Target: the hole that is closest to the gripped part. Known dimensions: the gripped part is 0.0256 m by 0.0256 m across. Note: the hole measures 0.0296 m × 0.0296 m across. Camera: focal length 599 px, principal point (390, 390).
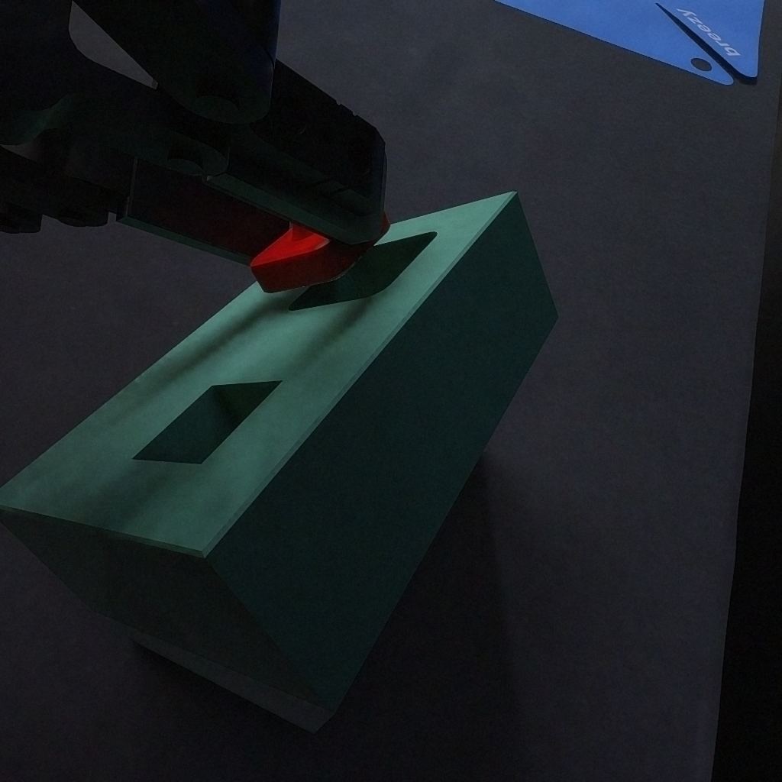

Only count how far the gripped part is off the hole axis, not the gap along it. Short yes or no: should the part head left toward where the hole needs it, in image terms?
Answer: No
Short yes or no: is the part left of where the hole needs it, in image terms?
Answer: Yes
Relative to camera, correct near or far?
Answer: Near
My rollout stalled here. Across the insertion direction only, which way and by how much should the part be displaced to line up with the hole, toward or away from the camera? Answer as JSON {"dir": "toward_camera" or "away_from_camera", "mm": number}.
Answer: {"dir": "toward_camera", "mm": 4}
